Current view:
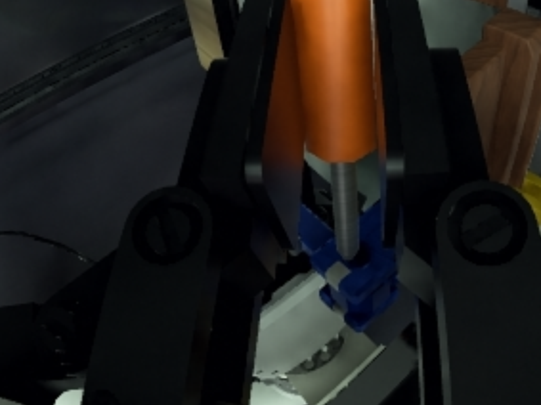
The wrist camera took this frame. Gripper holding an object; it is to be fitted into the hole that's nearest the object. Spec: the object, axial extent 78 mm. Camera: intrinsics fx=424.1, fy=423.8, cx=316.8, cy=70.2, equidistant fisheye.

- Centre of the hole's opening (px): [357, 254]
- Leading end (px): [348, 257]
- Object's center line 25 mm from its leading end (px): [344, 183]
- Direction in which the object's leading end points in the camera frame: [0.08, 0.93, 0.35]
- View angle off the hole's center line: 31°
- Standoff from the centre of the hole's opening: 2.1 mm
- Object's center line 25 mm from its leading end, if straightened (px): [342, 201]
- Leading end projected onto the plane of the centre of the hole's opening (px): [348, 261]

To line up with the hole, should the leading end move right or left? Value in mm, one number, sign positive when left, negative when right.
-2.6

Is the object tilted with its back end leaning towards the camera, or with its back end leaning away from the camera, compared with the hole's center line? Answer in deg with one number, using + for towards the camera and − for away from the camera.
-14

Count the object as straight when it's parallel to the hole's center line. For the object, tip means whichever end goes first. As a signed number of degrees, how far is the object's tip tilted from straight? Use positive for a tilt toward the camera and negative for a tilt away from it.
+14°

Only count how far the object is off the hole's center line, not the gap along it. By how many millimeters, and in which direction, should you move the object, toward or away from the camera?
1.8 mm away from the camera

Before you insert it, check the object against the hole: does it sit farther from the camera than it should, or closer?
Closer
